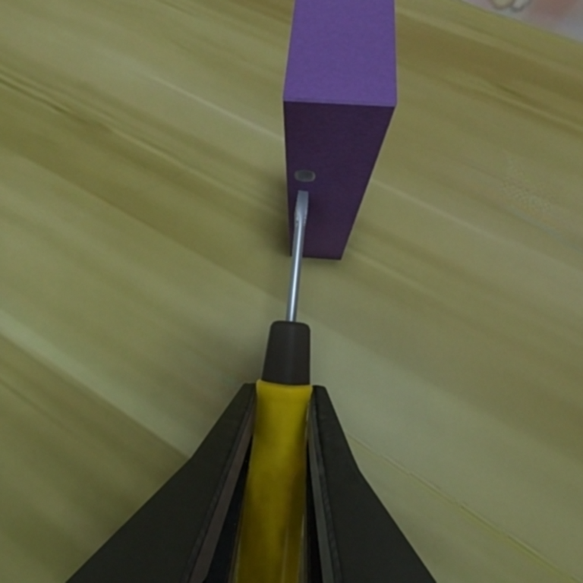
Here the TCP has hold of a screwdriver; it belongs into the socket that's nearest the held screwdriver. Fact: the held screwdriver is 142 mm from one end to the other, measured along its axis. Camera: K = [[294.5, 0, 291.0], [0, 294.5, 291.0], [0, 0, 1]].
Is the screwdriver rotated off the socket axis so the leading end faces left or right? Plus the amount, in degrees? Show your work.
Leading end at (303, 191)
50 mm back along its center line: (289, 336)
If it were straight, that would be at (290, 334)
The difference has a component of 1.3 px left
At about 3.24 px/mm, that's 1.3 / 3.24 = 0.4 mm
Its back end leans asin(0.4 / 50) = 0° that way
=> 0°
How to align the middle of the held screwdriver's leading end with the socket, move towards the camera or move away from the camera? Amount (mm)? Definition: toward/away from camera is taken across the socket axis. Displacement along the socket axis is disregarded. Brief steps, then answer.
Leading end at (303, 191), socket at (304, 175)
Gap along the axis ≈ 0.7 mm
Pushed straight in, it lands at (303, 189)
Its miss has a component of 14.0 px away from the camera
Scale that way ≈ 1.94 px/mm
Offset = 14.0 / 1.94 = 7.2 mm
=> 7.2 mm towards
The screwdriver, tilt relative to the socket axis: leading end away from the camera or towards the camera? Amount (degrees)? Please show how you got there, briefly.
If it were straight, the screwdriver would be seen about 54° from end-on
It's seen about 62° from end-on
Its back end leans 62 - 54 = 8° away from the camera, so its leading end points towards the camera
=> 8° towards
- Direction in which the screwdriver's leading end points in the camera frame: [0.10, -0.98, 0.16]
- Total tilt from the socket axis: 8°
